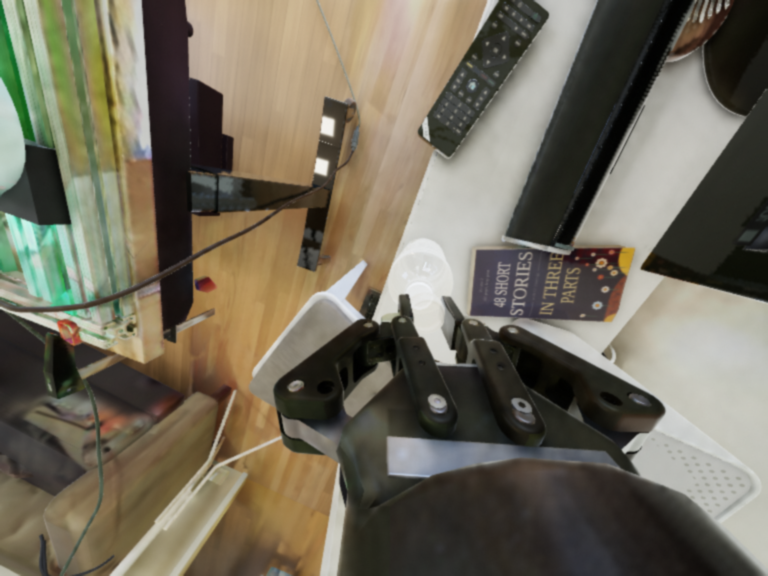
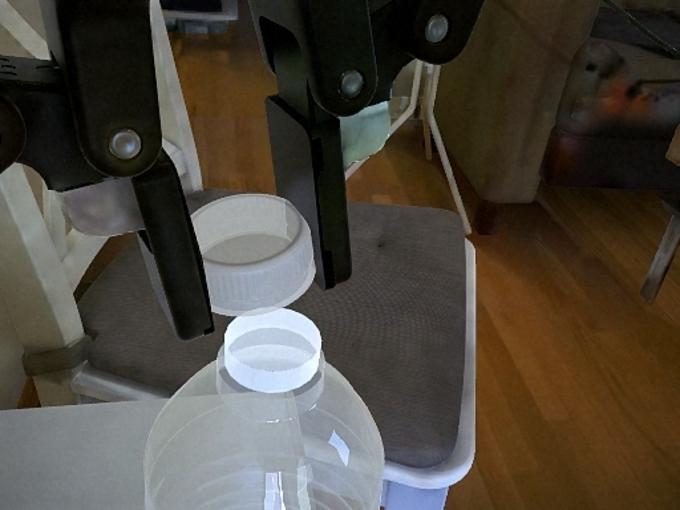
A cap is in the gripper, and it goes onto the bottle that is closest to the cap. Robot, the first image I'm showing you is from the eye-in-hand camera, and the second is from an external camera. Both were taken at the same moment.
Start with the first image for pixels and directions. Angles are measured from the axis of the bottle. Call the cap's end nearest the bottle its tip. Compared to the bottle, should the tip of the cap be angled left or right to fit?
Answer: Right.
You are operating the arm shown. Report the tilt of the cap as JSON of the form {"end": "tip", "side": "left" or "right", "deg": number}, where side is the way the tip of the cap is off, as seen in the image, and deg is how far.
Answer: {"end": "tip", "side": "left", "deg": 9.6}
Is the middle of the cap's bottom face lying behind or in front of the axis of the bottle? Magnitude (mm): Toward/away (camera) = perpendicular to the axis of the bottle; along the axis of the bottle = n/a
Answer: behind, 3.8 mm
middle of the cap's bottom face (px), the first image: [423, 310]
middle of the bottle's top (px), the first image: [418, 297]
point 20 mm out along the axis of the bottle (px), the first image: [418, 306]
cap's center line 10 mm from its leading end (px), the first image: [426, 316]
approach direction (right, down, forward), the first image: [0.17, -0.30, 0.94]
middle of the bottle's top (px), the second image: [273, 337]
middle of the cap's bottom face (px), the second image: [250, 270]
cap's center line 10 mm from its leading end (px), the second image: [244, 233]
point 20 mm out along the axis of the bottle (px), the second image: [277, 264]
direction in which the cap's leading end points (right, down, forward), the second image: [0.03, 0.77, 0.64]
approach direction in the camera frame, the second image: [-0.11, 0.83, 0.55]
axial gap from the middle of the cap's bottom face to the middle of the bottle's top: 17.1 mm
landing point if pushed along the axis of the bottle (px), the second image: [248, 332]
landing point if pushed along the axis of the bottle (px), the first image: [424, 302]
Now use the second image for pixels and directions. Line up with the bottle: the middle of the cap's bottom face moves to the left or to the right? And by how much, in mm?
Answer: right, 5.6 mm
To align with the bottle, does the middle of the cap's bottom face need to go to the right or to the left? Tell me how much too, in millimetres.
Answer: right, 5.6 mm
